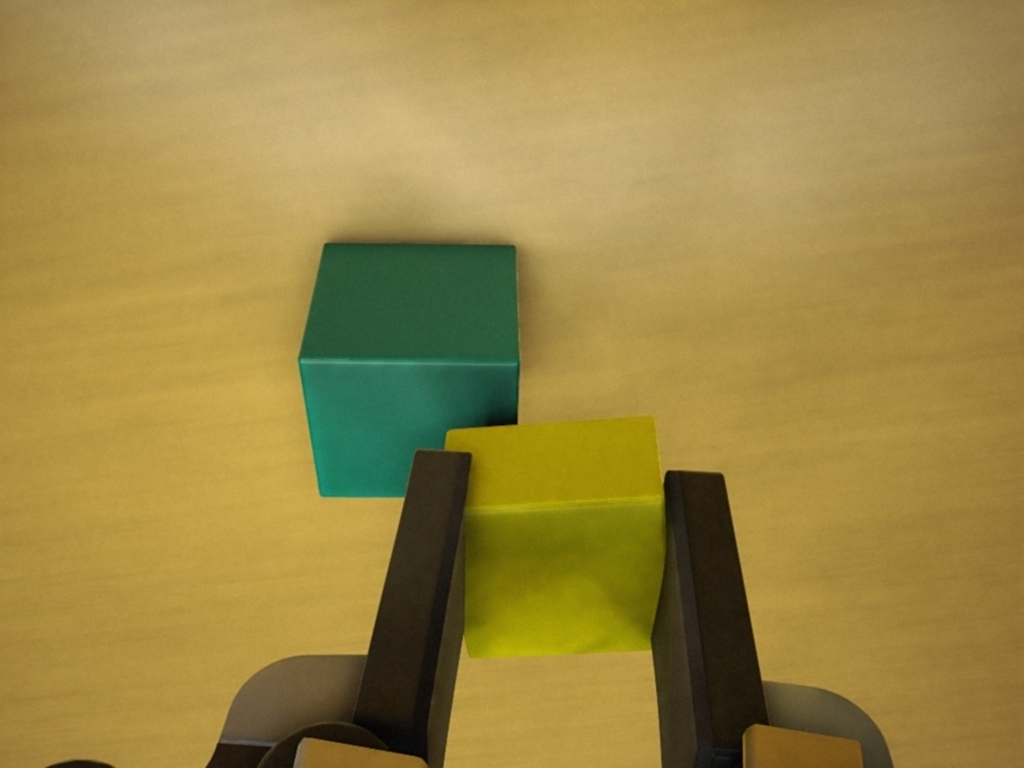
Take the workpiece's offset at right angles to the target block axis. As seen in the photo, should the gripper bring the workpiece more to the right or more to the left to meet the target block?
It should bring it more to the left.
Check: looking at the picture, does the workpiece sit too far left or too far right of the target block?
Too far right
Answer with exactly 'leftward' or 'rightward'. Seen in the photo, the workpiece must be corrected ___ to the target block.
leftward
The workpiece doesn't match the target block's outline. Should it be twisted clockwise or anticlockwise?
clockwise
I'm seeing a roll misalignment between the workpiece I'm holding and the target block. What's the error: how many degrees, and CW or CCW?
8.5° CCW
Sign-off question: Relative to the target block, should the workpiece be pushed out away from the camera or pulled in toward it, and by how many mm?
Out away from the camera, 1 mm
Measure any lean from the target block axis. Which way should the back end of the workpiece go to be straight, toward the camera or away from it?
Away from the camera, by 5.7°.
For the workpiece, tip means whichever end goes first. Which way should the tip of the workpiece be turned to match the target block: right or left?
Left
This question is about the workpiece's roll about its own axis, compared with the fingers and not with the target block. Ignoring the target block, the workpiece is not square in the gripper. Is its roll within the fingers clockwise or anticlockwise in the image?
Anticlockwise
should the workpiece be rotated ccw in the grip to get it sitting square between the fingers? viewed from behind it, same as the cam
no
